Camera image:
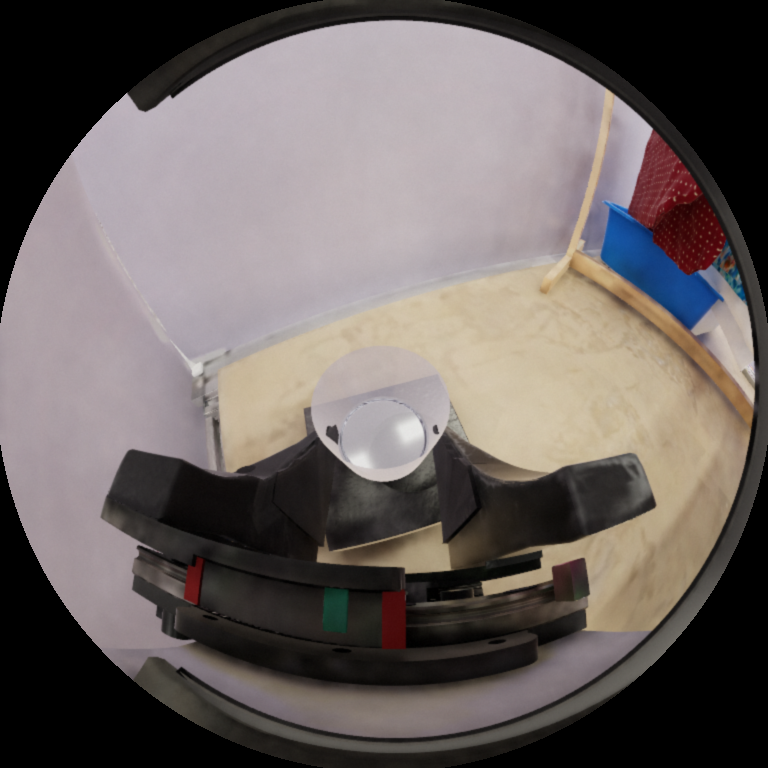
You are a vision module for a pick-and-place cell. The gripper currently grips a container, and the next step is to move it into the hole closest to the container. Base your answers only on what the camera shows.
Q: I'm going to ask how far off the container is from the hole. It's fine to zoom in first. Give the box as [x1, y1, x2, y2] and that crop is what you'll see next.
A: [270, 360, 470, 560]
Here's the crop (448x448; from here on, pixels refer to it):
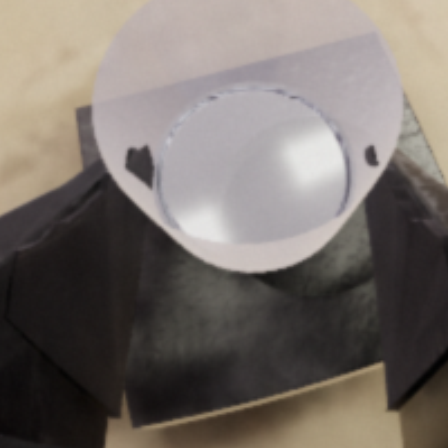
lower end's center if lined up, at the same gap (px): (317, 175)
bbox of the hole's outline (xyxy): [217, 116, 410, 296]
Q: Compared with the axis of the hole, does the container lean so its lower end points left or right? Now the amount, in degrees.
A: 1° left
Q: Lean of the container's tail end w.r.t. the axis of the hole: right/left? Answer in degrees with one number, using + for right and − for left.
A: 1
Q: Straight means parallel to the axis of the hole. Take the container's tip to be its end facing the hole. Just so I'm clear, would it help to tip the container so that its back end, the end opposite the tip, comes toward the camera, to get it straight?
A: No
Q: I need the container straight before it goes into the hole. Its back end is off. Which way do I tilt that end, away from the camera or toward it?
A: Away from the camera.
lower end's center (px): (253, 173)
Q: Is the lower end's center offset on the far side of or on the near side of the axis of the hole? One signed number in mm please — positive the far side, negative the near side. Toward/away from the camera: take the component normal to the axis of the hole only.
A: 1
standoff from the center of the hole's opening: 19 mm
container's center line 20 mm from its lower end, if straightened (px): (249, 138)
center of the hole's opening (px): (314, 201)
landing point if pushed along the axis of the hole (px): (256, 199)
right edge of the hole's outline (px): (410, 198)
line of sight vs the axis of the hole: 21°
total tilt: 3°
